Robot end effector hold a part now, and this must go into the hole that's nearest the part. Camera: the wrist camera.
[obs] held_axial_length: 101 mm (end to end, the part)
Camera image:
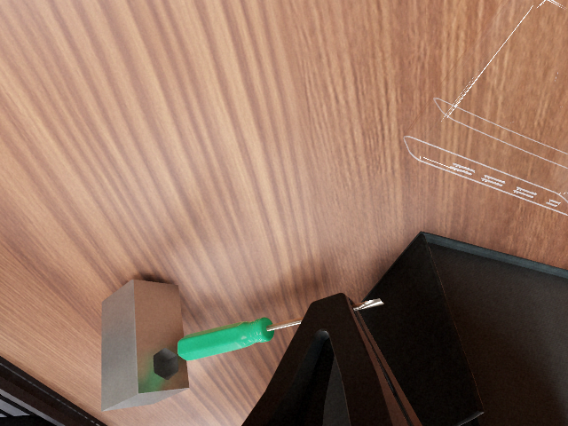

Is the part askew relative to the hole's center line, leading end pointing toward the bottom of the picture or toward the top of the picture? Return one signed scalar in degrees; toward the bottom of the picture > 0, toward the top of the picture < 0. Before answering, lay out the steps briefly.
Leading end at (183, 348)
50 mm back along its center line: (265, 329)
If it were straight, that would be at (259, 309)
The difference has a component of 20.4 px toward the bottom of the picture
At about 2.54 px/mm, that's 20.4 / 2.54 = 8.0 mm
Its tail end leans asin(8.0 / 50) = 9° that way, so its leading end points toward the top of the picture
Final answer: -9
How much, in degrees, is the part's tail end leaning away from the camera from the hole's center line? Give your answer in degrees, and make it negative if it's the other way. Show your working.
If it were straight, the part would be seen about 40° from end-on
It's seen about 39° from end-on
Its tail end leans 40 - 39 = 1° nearer to the camera, so its leading end points further from the camera
Final answer: -1
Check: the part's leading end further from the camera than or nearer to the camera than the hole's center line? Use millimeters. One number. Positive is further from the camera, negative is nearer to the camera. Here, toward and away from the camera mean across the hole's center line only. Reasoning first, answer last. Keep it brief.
Leading end at (183, 348), hole at (166, 363)
Gap along the axis ≈ 5.5 mm
Pushed straight in, it lands at (176, 352)
Its miss has a component of 14.3 px further from the camera
Scale that way ≈ 1.85 px/mm
Offset = 14.3 / 1.85 = 7.7 mm
Final answer: 7.7
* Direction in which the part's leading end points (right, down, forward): [-0.79, 0.34, 0.51]
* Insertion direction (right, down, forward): [-0.74, 0.49, 0.46]
